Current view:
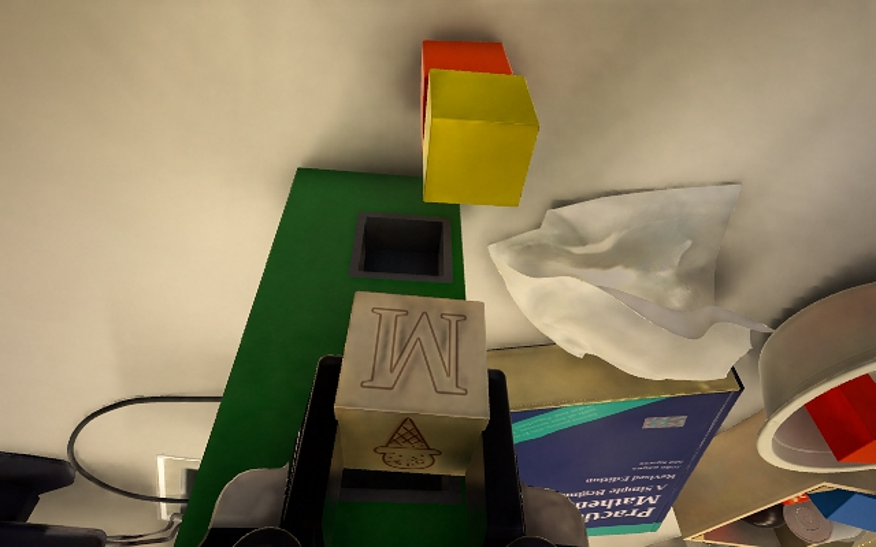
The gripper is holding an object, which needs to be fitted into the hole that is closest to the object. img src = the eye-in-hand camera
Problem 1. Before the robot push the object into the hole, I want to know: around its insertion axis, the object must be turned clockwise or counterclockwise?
Counterclockwise
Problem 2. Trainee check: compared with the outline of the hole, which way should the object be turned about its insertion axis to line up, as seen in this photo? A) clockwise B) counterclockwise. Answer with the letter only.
B
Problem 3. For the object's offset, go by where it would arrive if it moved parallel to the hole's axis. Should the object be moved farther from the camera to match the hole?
Yes
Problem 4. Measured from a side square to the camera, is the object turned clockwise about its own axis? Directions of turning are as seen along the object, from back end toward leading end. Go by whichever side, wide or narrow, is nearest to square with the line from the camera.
no
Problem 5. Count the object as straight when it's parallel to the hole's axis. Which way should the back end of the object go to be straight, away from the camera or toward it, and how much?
Away from the camera, 2 degrees.
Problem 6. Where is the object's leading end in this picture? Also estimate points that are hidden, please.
(408, 414)
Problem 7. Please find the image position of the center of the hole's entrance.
(392, 432)
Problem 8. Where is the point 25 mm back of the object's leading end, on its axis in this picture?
(415, 360)
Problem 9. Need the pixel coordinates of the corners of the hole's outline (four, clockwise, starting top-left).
(342, 382), (446, 386), (449, 491), (326, 487)
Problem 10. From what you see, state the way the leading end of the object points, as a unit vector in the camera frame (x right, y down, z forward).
[-0.10, 0.67, 0.73]
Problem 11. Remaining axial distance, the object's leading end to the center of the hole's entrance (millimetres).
13 mm
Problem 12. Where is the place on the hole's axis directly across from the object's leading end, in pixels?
(393, 408)
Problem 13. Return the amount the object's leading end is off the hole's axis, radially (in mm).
4 mm
